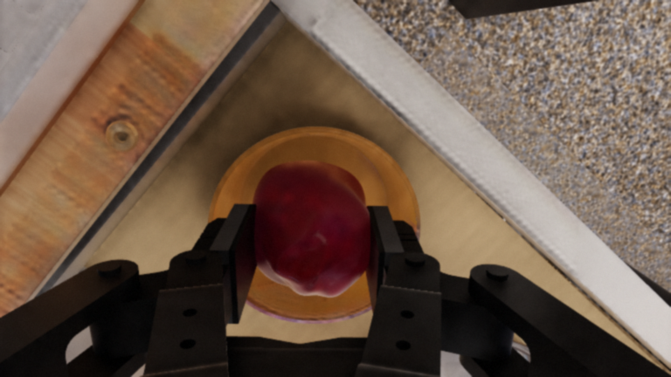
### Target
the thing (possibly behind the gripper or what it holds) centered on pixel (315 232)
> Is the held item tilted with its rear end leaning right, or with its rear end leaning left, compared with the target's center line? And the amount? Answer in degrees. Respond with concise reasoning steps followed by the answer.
Leading end at (308, 209)
30 mm back along its center line: (318, 250)
If it were straight, that would be at (309, 242)
The difference has a component of 8.7 px right
At about 3.24 px/mm, that's 8.7 / 3.24 = 2.7 mm
Its rear end leans asin(2.7 / 30) = 5° that way, so its leading end points left
Answer: right, 5°
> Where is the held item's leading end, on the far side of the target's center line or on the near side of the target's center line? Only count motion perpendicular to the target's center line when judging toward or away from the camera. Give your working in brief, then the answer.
Leading end at (308, 209), target at (315, 232)
Gap along the axis ≈ 5.9 mm
Pushed straight in, it lands at (308, 204)
Its miss has a component of 28.3 px to the near side
Scale that way ≈ 2.44 px/mm
Offset = 28.3 / 2.44 = 11.6 mm
Answer: near side
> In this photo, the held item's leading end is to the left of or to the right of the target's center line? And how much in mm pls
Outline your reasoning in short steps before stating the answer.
Leading end at (308, 209), target at (315, 232)
Gap along the axis ≈ 5.9 mm
Pushed straight in, it lands at (308, 204)
Its miss has a component of 5.9 px left
Scale that way ≈ 2.61 px/mm
Offset = 5.9 / 2.61 = 2.3 mm
Answer: left, 2.3 mm
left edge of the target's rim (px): (212, 238)
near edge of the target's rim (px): (310, 132)
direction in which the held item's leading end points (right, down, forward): [-0.16, -0.38, 0.91]
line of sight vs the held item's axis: 26°
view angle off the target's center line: 23°
